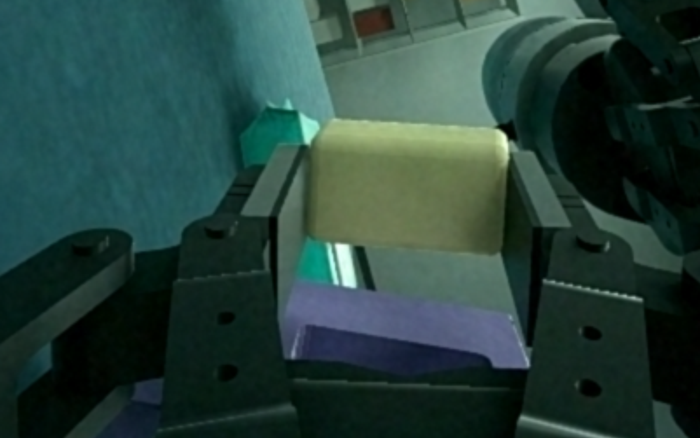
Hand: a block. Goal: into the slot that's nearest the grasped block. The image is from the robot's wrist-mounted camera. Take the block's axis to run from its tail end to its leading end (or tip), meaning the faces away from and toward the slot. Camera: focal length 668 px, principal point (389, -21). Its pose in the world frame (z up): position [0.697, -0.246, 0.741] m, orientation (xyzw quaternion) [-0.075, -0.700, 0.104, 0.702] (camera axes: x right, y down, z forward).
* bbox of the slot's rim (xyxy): [289, 322, 502, 398]
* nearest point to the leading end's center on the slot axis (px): (414, 238)
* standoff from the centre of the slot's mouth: 27 mm
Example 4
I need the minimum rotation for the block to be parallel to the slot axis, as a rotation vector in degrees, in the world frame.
[-8, -3, -8]
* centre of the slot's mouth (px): (395, 358)
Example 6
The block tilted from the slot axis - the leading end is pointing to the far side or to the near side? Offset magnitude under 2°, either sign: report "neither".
far side
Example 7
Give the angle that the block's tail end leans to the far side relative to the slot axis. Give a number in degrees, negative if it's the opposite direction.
-9
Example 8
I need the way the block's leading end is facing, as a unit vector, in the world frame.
[-0.14, 0.95, -0.26]
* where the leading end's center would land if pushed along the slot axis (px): (385, 356)
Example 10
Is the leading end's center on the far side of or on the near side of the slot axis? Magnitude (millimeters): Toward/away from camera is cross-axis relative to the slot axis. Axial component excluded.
0 mm
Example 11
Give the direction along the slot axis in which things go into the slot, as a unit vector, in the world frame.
[0.00, 0.91, -0.41]
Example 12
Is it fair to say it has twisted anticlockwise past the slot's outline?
No
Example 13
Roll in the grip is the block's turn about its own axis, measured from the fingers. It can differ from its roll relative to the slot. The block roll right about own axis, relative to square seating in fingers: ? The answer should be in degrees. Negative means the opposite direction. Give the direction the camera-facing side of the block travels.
-6
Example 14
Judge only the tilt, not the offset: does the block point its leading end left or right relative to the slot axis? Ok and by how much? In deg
right, 8°
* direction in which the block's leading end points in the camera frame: [-0.01, 0.99, 0.10]
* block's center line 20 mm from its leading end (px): (406, 150)
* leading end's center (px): (405, 236)
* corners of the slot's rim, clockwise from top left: (300, 322), (489, 355), (502, 398), (289, 362)
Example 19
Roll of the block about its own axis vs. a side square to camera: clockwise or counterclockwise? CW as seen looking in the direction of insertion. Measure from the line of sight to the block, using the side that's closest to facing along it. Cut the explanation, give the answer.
clockwise
